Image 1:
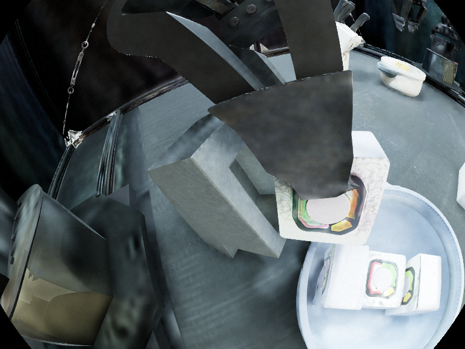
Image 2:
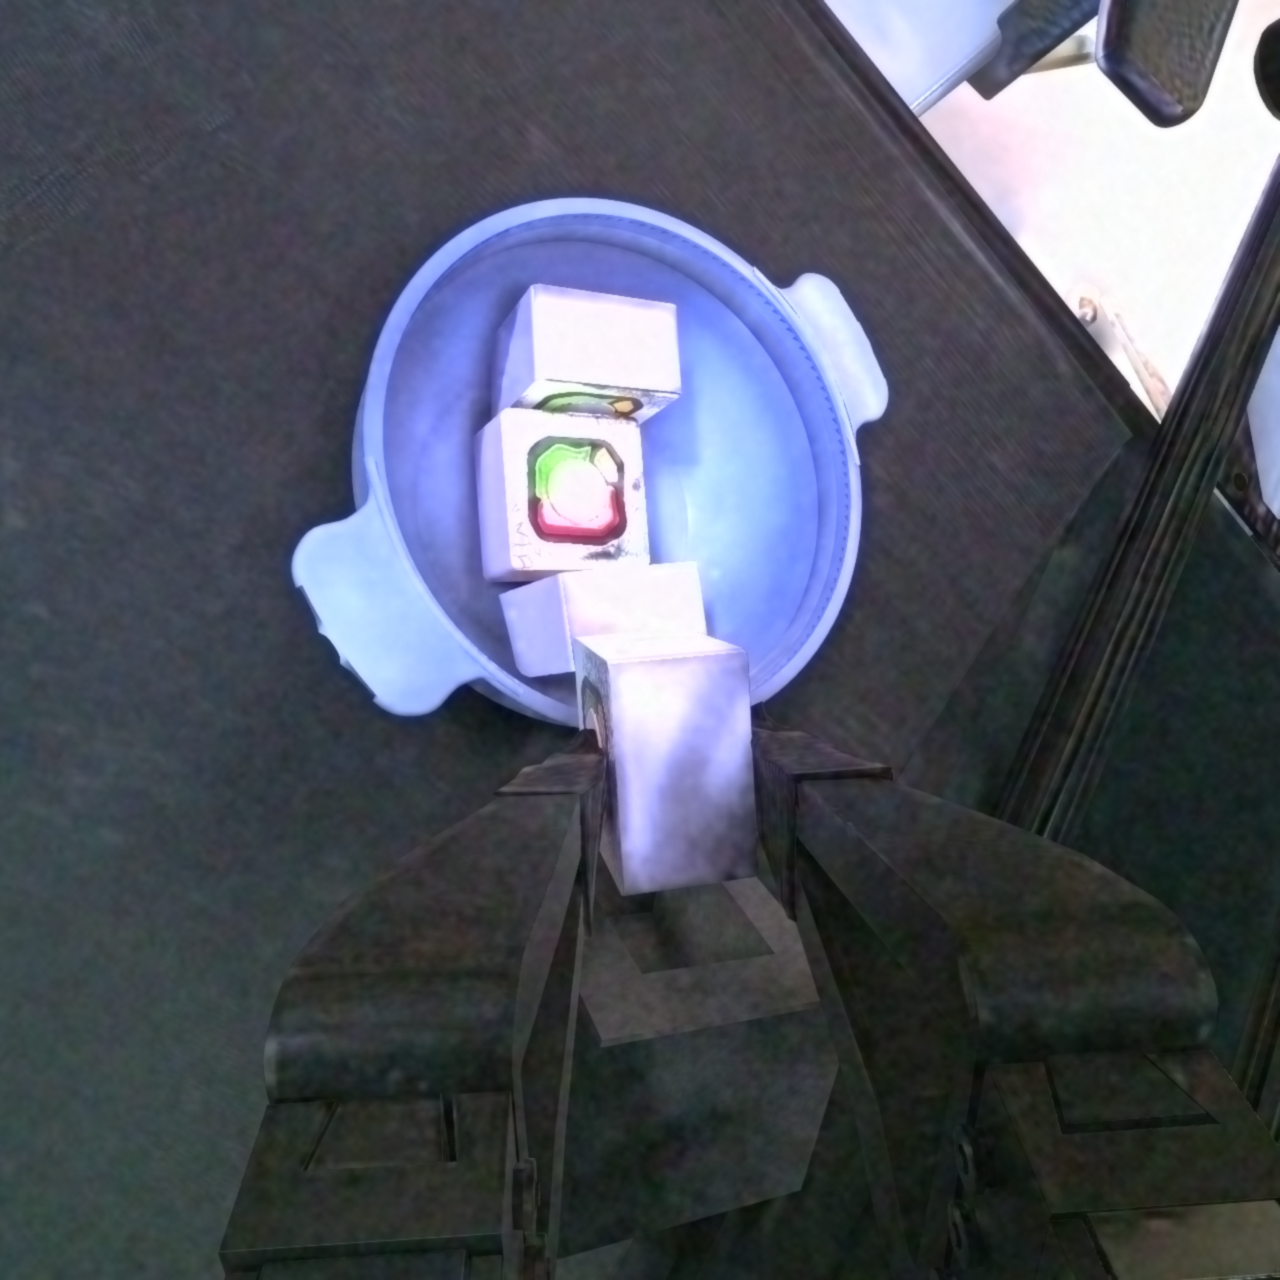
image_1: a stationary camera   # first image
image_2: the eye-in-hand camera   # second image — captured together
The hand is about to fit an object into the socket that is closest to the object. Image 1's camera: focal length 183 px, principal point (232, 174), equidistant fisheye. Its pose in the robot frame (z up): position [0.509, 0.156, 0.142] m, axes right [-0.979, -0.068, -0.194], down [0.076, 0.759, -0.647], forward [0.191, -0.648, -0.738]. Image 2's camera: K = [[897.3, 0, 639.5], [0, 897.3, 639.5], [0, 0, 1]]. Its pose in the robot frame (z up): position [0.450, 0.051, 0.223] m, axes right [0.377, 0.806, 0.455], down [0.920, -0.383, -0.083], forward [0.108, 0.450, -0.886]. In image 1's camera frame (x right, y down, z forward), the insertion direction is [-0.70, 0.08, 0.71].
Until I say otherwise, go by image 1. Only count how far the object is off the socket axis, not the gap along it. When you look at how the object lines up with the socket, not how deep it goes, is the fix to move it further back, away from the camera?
No
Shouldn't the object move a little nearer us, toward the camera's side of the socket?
Yes
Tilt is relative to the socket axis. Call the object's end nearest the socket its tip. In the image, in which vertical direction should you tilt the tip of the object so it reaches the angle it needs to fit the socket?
Down
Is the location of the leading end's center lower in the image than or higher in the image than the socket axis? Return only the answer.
lower
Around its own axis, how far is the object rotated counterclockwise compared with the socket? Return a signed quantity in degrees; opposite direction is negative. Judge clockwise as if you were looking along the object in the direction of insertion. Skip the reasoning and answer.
-11.7
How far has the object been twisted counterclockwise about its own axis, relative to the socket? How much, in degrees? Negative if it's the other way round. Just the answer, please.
-11.7
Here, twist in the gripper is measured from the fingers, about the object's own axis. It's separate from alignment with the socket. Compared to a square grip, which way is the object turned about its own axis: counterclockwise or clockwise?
counterclockwise
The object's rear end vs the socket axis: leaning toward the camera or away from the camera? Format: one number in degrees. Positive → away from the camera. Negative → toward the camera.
16.9
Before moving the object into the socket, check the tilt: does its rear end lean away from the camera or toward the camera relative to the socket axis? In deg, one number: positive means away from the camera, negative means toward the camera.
16.9
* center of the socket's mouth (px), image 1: (268, 183)
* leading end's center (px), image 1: (283, 186)
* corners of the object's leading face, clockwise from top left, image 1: (283, 131), (290, 204), (280, 237), (270, 155)
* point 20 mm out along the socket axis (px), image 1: (313, 180)
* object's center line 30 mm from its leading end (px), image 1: (356, 189)
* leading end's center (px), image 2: (663, 849)
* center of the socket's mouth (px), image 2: (658, 886)
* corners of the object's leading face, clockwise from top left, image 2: (586, 824), (694, 810), (758, 880), (623, 900)
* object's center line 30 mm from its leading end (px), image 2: (653, 682)
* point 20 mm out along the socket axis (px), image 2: (679, 786)
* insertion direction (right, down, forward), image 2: [-0.17, 0.93, 0.32]
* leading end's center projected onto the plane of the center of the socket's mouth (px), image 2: (657, 880)
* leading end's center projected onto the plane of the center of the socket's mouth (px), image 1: (269, 186)
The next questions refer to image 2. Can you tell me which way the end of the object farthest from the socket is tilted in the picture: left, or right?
Left
